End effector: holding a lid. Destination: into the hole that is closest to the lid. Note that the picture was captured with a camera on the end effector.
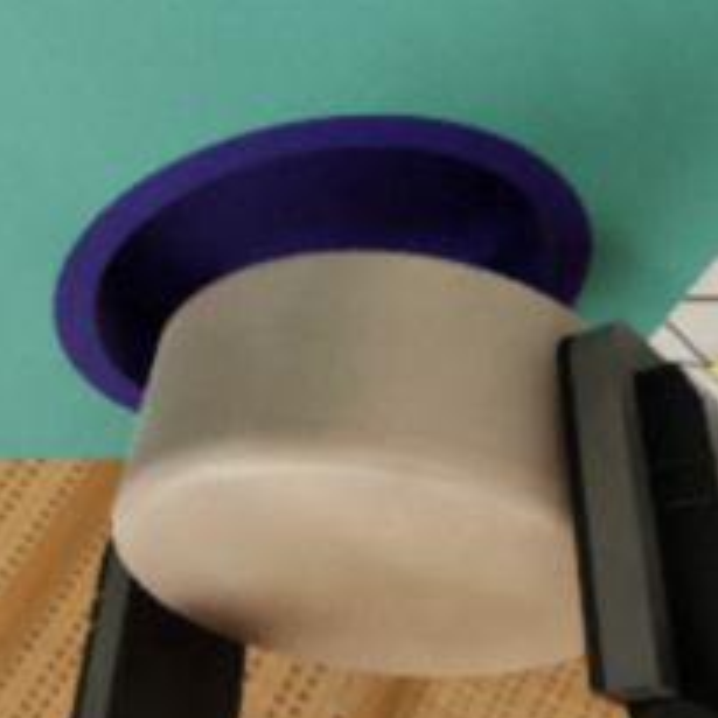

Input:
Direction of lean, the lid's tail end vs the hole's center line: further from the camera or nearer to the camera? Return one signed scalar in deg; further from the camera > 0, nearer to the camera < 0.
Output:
-3
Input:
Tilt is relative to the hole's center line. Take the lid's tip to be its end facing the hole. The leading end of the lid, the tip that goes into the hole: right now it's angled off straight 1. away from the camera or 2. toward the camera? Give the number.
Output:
1
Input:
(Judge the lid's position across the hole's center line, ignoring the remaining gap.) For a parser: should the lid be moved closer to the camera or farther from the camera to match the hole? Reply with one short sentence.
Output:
It should be moved closer to the camera.
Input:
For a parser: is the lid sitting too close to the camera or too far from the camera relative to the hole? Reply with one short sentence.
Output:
It is too far from the camera.
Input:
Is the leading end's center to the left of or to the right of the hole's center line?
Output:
Right
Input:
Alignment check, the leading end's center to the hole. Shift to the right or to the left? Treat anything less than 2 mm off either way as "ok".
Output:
Left
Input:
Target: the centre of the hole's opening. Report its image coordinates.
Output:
(329, 305)
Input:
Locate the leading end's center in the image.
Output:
(387, 396)
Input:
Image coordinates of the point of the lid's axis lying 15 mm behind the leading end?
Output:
(377, 499)
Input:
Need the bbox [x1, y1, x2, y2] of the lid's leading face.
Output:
[159, 248, 627, 504]
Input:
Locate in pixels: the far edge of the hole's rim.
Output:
(353, 415)
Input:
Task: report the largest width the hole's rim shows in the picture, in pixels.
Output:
466
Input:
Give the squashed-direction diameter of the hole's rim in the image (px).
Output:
267
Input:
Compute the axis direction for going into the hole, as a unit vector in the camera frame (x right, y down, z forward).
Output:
[-0.14, -0.72, 0.68]
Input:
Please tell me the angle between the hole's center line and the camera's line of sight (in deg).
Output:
56
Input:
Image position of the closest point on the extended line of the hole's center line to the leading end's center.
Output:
(345, 398)
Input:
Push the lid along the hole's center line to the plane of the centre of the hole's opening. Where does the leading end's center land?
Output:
(368, 304)
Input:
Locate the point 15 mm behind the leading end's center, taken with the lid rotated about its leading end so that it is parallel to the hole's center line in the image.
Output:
(408, 500)
